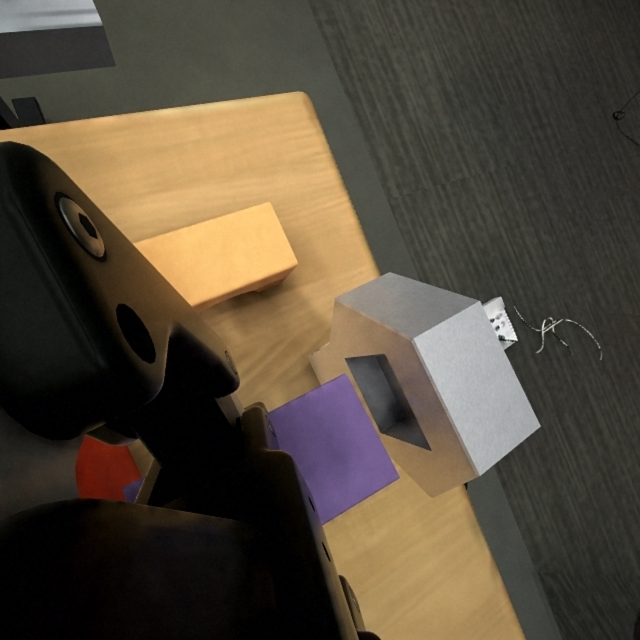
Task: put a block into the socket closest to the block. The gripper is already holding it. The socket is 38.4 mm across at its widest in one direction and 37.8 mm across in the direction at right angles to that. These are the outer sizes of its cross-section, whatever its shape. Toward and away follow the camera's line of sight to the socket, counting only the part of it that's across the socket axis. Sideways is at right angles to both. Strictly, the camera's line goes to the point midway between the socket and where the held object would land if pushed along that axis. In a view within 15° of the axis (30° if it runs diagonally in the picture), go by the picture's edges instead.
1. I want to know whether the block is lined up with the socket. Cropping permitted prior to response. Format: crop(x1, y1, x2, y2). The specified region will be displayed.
crop(240, 280, 480, 520)
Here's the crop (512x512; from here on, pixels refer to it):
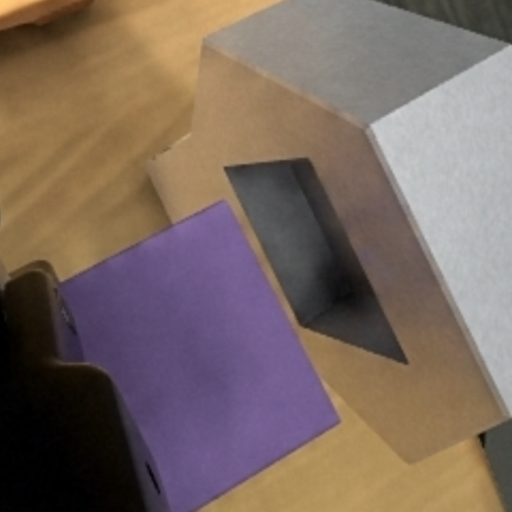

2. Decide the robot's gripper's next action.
Swing the block's tail end 3 degrees down in the image and 7 degrees closer to the camera, pivoting on its leading end. Turn it 11 degrees clockwise, as seen from its tail end. Shift the block 3 mm up in the image and 3 mm farther from the camera. Then guide it straight in.

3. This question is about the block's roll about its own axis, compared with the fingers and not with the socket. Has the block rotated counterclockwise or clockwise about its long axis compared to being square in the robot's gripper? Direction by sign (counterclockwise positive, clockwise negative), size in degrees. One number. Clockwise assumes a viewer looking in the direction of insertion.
14

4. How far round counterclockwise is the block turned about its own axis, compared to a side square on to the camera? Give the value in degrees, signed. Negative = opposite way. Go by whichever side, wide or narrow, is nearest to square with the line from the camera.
-7
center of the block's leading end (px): [255, 303]
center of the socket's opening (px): [303, 253]
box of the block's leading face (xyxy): [194, 197, 343, 423]
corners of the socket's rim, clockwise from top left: [222, 166], [309, 157], [410, 366], [299, 326]
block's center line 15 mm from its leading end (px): [180, 344]
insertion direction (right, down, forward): [0.85, -0.41, 0.33]
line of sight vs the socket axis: 68 degrees
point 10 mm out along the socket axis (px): [260, 279]
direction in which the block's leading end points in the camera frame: [0.89, -0.42, 0.21]
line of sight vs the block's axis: 80 degrees
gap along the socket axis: 14 mm
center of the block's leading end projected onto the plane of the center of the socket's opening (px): [317, 263]
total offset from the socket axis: 4 mm
